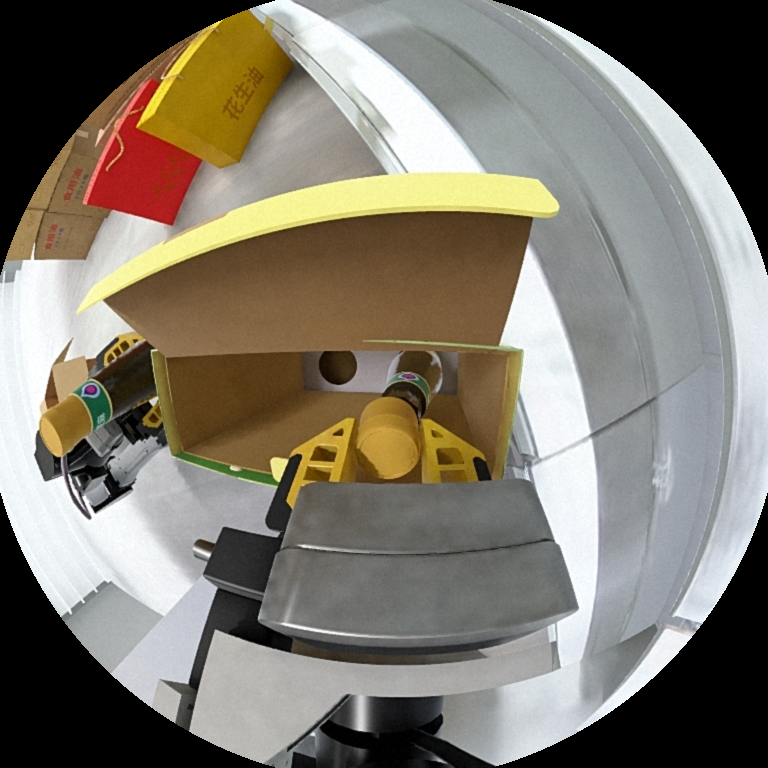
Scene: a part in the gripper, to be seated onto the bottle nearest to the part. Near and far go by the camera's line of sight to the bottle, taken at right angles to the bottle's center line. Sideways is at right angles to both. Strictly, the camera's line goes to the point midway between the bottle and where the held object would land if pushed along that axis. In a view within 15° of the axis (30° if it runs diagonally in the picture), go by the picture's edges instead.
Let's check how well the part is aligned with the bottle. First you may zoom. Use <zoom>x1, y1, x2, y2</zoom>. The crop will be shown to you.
<zoom>350, 360, 450, 460</zoom>
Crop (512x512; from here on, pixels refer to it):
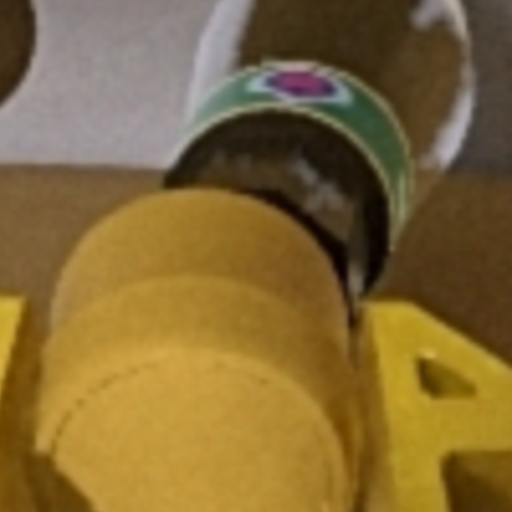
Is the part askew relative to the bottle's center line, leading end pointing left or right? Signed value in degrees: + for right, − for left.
-10.1
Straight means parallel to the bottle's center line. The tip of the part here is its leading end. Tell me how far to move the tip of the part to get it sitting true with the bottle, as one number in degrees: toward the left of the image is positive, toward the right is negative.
-10.1°
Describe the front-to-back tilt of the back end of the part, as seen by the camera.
Leaning away from the camera
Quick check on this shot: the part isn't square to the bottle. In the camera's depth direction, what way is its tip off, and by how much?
Toward the camera, 3.1°
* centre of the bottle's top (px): [243, 293]
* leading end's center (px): [199, 323]
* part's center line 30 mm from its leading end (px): [189, 464]
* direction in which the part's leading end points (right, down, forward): [0.05, -0.32, 0.95]
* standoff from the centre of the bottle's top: 1.26 cm
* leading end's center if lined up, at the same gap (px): [228, 328]
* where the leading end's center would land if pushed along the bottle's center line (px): [216, 289]
